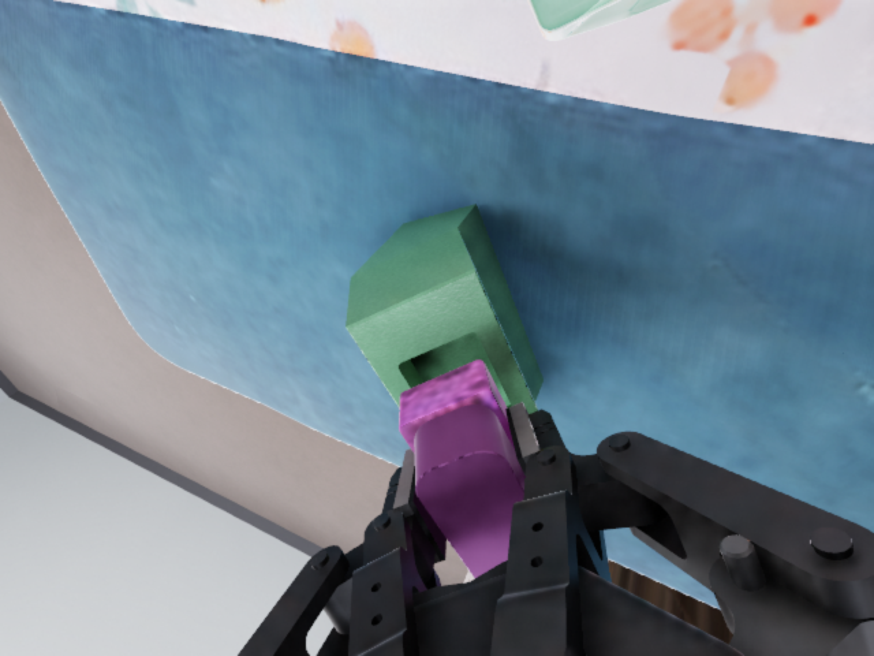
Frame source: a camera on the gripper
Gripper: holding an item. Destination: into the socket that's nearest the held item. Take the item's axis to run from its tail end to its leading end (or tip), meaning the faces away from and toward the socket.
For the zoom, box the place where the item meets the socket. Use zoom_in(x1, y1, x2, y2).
zoom_in(260, 170, 640, 550)
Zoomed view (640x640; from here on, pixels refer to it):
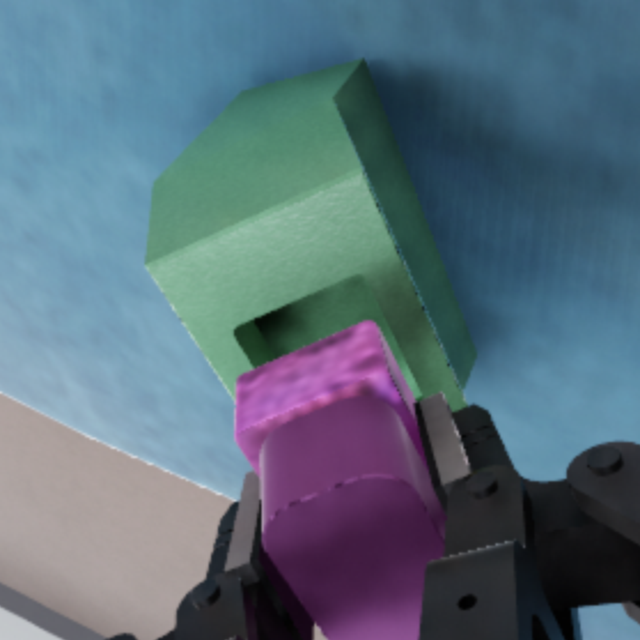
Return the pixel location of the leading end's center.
(362, 454)
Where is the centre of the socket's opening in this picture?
(347, 394)
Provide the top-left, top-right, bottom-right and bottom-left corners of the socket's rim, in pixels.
(229, 329), (362, 271), (449, 451), (334, 497)
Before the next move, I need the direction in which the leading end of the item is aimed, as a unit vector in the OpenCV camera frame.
[-0.05, -0.46, 0.89]
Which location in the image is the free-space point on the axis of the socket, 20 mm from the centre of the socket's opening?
(360, 450)
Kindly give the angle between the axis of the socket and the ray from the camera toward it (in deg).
41°
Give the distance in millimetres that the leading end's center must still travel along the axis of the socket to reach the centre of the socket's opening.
28 mm
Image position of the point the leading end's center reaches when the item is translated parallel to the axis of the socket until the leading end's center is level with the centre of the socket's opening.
(343, 376)
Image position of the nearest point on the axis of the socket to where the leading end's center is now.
(366, 473)
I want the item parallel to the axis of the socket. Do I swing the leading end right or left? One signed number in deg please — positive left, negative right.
2
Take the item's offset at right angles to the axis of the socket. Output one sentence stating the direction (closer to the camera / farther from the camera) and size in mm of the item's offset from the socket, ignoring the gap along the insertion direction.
The item is 6 mm closer to the camera.
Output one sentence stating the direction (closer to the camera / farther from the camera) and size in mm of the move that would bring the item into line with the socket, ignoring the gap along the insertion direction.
Move it 6 mm farther from the camera.
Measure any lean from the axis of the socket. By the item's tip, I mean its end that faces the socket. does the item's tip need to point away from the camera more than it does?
no
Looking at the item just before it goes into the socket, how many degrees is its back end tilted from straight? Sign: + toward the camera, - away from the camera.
+5°
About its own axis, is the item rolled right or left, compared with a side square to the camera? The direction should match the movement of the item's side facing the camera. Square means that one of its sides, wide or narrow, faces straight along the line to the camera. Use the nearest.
left
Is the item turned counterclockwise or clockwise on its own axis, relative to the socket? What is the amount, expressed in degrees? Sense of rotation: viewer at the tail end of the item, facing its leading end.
counterclockwise, 1°
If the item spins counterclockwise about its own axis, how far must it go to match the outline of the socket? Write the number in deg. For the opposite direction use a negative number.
-1
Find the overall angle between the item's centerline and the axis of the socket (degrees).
5°
